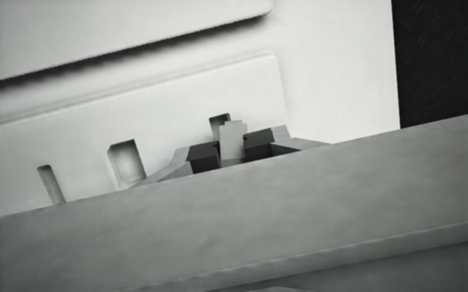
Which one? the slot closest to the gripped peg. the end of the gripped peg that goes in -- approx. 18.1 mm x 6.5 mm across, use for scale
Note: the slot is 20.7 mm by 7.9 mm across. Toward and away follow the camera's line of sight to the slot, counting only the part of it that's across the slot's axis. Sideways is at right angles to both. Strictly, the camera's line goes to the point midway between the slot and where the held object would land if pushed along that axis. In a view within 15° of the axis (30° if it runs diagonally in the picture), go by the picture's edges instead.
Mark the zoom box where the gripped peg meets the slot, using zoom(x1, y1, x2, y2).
zoom(180, 100, 280, 200)
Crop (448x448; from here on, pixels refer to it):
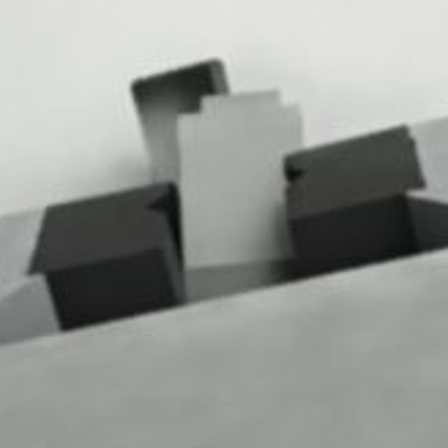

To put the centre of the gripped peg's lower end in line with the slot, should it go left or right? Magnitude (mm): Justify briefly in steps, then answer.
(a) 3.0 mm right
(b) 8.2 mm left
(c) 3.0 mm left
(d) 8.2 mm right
Leading end at (251, 196), slot at (203, 184)
Gap along the axis ≈ 3.3 mm
Pushed straight in, it lands at (244, 183)
Its miss has a component of 35.6 px right
Scale that way ≈ 11.88 px/mm
Offset = 35.6 / 11.88 = 3.0 mm
Final answer: c

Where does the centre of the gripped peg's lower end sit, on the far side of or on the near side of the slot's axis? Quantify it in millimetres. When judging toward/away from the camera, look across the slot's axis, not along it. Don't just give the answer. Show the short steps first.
Leading end at (251, 196), slot at (203, 184)
Gap along the axis ≈ 3.3 mm
Pushed straight in, it lands at (244, 183)
Its miss has a component of 19.5 px to the far side
Scale that way ≈ 11.0 px/mm
Offset = 19.5 / 11.0 = 1.8 mm
Final answer: Far side, 1.8 mm

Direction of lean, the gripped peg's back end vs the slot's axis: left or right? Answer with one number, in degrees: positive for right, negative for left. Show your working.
Leading end at (251, 196)
10 mm back along its center line: (252, 241)
If it were straight, that would be at (276, 239)
The difference has a component of 22.2 px left
At about 12.87 px/mm, that's 22.2 / 12.87 = 1.7 mm
Its back end leans asin(1.7 / 10) = 10° that way, so its leading end points right
Final answer: -10

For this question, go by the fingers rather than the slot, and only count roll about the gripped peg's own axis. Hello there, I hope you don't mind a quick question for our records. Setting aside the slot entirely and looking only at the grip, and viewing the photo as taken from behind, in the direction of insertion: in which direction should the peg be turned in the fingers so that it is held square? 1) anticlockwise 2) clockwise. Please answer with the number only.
1

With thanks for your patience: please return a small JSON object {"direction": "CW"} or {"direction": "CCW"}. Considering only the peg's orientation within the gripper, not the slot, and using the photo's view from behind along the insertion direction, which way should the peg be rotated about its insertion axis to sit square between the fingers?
{"direction": "CCW"}

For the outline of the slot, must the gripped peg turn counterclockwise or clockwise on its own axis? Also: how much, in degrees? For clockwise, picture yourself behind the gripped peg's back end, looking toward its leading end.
Counterclockwise, 7°
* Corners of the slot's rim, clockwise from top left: (128, 82), (221, 57), (274, 280), (185, 304)
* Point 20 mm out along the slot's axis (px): (249, 271)
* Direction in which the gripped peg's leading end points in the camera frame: [0.00, -0.35, 0.94]
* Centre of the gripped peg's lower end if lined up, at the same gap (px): (210, 197)
